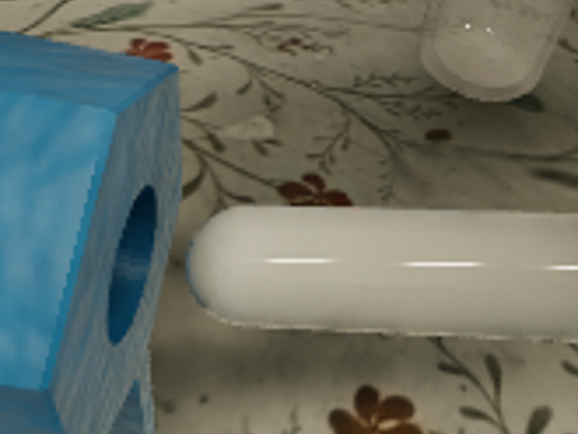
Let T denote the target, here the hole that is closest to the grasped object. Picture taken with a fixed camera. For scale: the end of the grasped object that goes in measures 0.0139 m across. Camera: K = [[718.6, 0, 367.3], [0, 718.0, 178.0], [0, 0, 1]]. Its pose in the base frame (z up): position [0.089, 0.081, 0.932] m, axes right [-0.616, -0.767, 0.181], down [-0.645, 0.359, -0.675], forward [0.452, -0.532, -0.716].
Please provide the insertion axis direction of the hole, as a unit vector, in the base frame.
[0.69, 0.73, 0.00]
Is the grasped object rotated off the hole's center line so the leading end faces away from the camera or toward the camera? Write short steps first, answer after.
If it were straight, the grasped object would be seen about 82° from end-on
It's seen about 78° from end-on
Its tail end leans 82 - 78 = 4° toward the camera, so its leading end points away from the camera
=> away
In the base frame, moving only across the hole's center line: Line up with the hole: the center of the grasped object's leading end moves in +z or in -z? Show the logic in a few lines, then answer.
Move down in the image ≈ 1.1 mm, along [-0.60, 0.56, -0.57]
Move away from the camera ≈ -2.1 mm, along [0.41, -0.39, -0.82]
z: 1.1 × -0.57 + -2.1 × -0.82 = 1.1 mm
=> +z
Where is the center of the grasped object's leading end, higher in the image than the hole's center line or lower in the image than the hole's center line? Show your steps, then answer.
Leading end at (187, 262), hole at (134, 263)
Gap along the axis ≈ 5.1 mm
Pushed straight in, it lands at (140, 254)
Its miss has a component of 10.1 px up in the image
Scale that way ≈ 9.39 px/mm
Offset = 10.1 / 9.39 = 1.1 mm
=> higher
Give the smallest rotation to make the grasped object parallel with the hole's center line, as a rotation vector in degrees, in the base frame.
[5, -5, -4]
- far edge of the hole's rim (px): (149, 265)
